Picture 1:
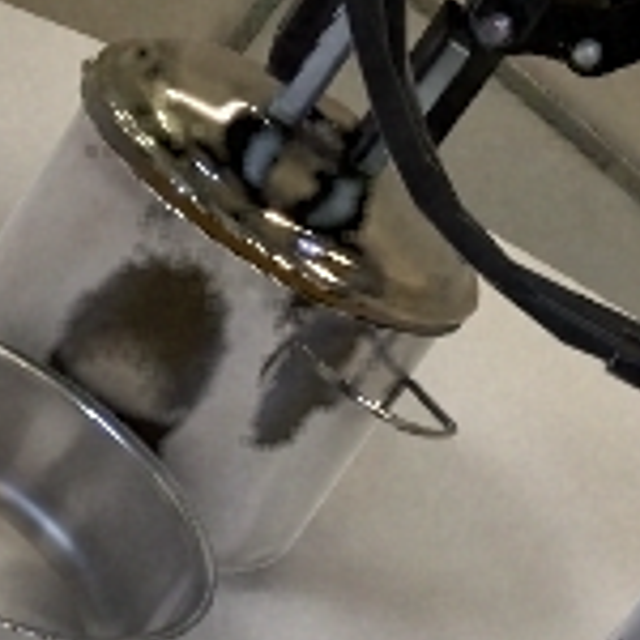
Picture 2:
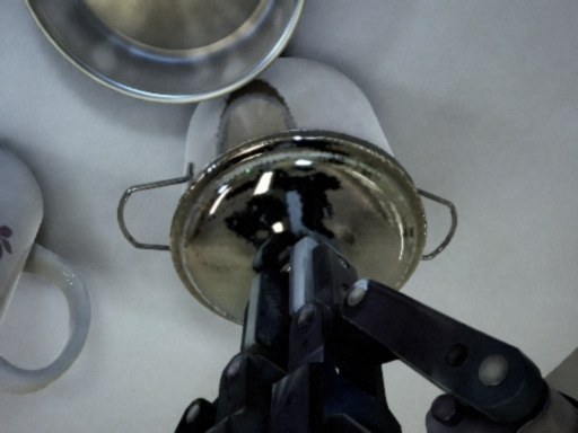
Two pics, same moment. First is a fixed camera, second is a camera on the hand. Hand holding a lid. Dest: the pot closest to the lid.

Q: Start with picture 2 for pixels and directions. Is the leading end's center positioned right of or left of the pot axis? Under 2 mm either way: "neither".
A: neither

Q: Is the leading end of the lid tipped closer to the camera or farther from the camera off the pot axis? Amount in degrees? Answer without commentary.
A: 1° farther

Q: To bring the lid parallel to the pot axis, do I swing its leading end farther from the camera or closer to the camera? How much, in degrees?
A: 1° closer

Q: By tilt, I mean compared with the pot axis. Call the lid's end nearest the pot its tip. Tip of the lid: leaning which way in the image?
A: Right

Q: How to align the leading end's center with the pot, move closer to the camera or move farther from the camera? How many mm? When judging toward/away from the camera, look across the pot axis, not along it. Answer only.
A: 0.2 mm closer

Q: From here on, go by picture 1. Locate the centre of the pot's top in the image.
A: (278, 195)

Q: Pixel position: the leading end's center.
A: (292, 178)

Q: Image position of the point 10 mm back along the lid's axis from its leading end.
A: (318, 141)

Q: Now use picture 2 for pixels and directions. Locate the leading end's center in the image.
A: (299, 247)

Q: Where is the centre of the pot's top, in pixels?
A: (298, 238)

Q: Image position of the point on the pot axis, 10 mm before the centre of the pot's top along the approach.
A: (301, 256)

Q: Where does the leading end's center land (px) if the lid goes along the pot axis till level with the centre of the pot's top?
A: (297, 239)

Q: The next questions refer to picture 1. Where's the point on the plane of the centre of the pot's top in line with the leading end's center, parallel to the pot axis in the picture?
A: (280, 196)

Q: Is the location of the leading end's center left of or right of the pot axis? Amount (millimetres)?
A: 0.4 mm right
